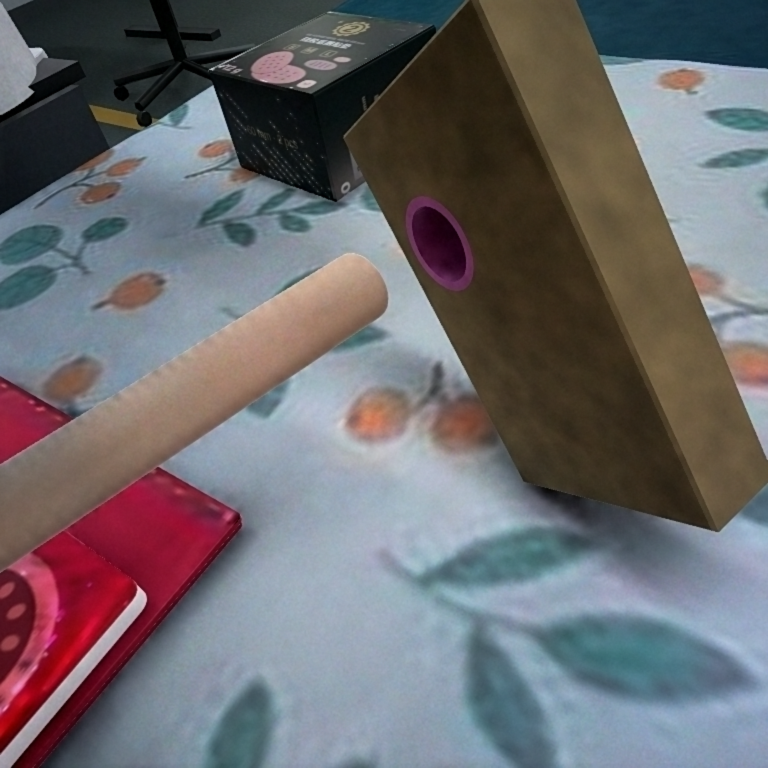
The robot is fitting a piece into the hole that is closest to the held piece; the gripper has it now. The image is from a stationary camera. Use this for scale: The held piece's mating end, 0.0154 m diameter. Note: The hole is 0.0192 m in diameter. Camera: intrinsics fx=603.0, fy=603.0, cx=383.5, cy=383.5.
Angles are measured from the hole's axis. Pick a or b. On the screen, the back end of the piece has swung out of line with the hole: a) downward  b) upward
a
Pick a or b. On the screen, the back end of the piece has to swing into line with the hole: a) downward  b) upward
b
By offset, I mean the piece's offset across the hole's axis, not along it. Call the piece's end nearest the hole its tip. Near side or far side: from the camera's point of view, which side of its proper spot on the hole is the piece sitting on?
Near side
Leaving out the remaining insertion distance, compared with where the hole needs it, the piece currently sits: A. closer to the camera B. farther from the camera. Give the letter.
A
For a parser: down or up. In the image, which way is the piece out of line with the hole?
up
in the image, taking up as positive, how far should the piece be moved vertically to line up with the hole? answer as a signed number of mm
-1 mm
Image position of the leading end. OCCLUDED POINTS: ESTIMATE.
(375, 277)
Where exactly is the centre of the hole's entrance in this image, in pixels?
(438, 245)
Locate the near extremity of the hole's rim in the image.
(457, 233)
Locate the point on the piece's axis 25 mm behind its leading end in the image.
(281, 337)
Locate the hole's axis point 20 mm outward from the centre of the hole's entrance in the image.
(370, 285)
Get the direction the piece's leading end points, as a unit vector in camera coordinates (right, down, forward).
[0.76, -0.55, 0.34]
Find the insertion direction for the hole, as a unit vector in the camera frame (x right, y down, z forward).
[0.78, -0.52, 0.33]
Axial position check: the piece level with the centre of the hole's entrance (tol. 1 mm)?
no
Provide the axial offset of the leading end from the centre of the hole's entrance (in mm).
20
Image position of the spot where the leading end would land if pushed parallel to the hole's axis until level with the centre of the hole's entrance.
(444, 236)
